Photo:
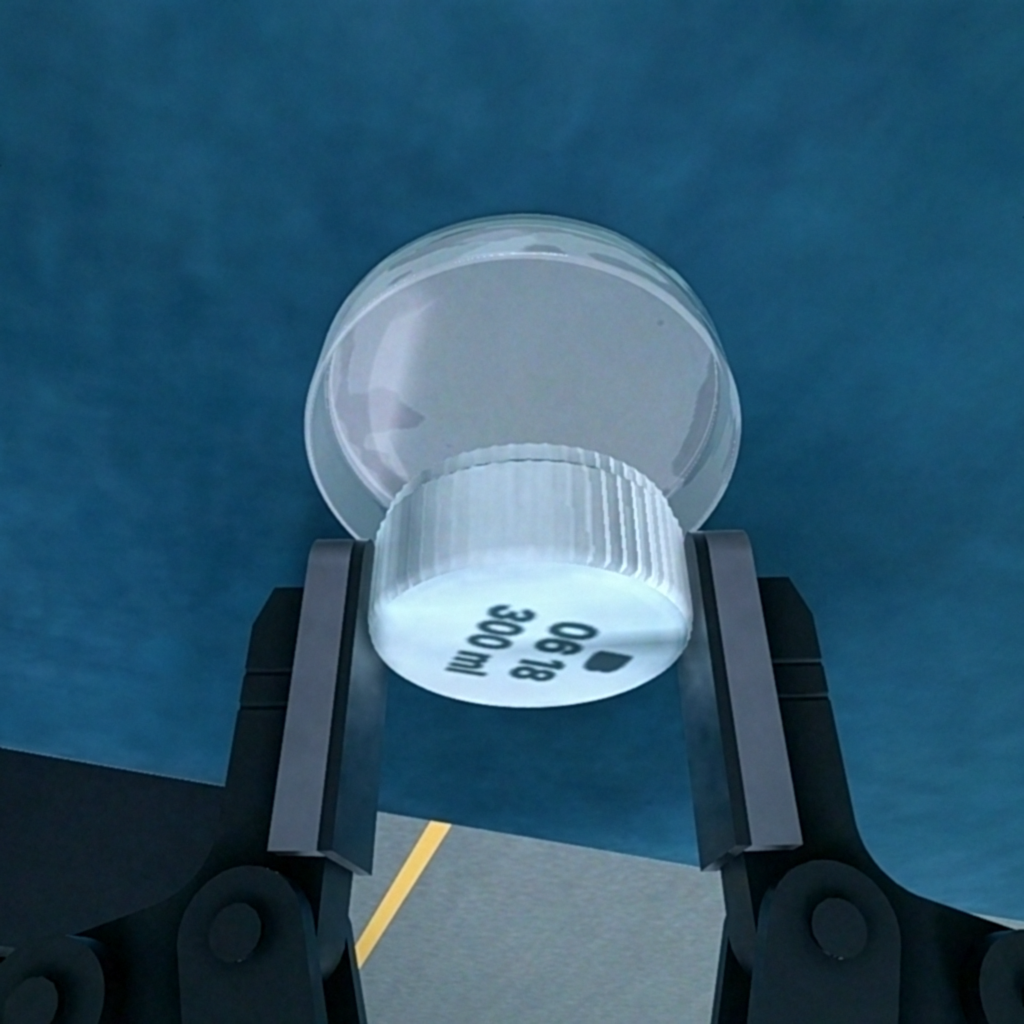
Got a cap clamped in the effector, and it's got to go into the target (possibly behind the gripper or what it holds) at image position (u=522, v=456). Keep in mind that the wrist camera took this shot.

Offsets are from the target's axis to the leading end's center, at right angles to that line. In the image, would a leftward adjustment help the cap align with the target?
Yes
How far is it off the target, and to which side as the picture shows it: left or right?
0.8 mm to the right
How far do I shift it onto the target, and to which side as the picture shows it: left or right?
0.8 mm to the left
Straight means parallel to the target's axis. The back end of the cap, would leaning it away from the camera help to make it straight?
No
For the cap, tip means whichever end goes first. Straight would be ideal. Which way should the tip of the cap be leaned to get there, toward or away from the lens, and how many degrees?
Away from the lens, 12.6°
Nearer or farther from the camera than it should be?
farther
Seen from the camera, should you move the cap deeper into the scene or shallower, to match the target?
Shallower
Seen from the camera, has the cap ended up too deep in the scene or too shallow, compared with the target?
Too deep
